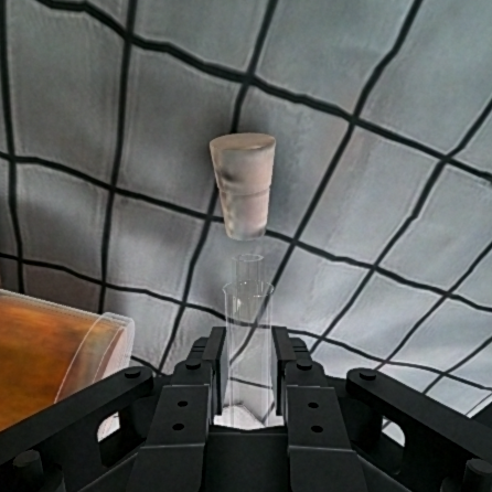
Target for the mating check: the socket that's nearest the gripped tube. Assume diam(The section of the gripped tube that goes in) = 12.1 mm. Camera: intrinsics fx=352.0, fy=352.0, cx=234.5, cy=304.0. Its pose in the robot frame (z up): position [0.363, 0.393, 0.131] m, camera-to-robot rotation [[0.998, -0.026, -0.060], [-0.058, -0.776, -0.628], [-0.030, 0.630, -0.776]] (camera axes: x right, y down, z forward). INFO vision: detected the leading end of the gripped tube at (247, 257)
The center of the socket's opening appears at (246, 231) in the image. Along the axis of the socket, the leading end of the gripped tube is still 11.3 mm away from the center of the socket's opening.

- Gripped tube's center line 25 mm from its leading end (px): (248, 316)
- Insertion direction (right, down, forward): [-0.06, -0.79, -0.61]
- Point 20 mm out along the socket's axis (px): (247, 276)
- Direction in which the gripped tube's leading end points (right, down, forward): [-0.03, -0.93, -0.36]
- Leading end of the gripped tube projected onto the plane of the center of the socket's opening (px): (246, 231)
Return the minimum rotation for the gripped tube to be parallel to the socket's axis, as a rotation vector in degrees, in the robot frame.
[17, 0, 1]
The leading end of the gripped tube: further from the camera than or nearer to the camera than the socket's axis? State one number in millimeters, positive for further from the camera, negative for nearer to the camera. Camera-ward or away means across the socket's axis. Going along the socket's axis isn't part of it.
0
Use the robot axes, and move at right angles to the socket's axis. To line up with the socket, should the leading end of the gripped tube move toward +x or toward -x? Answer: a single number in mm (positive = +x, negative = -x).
0
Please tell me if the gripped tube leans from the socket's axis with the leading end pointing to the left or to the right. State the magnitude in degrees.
1° right
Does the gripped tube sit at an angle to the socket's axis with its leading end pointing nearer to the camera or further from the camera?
Further
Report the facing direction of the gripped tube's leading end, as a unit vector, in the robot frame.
[0.02, 0.95, -0.31]
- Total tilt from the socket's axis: 17°
